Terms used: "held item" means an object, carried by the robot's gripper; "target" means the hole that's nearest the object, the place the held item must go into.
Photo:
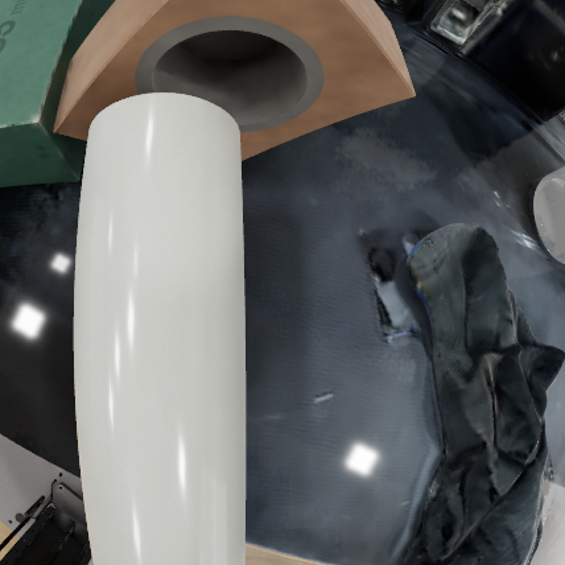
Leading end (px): (164, 136)
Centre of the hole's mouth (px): (229, 85)
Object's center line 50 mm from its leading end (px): (159, 307)
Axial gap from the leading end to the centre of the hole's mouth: 13.7 mm
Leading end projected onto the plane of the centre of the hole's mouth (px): (166, 100)
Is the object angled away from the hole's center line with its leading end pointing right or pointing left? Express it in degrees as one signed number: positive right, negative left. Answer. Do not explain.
0
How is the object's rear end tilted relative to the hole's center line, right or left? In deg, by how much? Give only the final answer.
0 deg
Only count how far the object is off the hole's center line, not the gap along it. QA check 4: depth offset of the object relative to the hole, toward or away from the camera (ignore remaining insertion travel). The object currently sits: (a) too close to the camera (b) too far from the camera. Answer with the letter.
b
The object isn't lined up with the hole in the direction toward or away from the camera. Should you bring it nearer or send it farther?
Nearer
